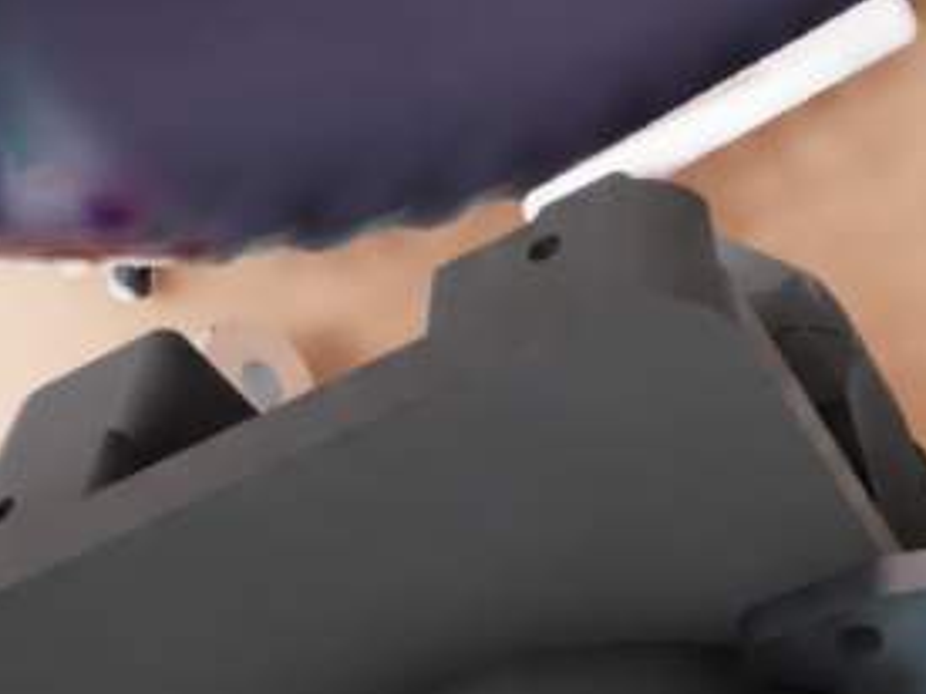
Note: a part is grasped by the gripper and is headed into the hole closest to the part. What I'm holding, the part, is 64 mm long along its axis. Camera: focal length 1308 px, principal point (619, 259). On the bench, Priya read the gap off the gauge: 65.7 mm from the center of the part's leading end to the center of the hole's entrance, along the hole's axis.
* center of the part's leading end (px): (536, 218)
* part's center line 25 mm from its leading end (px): (666, 145)
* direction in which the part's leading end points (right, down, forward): [-0.78, 0.40, 0.48]
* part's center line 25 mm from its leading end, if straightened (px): (667, 139)
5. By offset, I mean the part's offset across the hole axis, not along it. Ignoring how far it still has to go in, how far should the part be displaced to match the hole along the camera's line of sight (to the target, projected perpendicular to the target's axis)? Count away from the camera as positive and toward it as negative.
+3.0 mm
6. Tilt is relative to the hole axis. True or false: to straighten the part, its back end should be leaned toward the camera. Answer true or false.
false
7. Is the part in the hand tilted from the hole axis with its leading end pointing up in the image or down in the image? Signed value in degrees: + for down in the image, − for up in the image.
-2
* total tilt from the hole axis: 3 deg
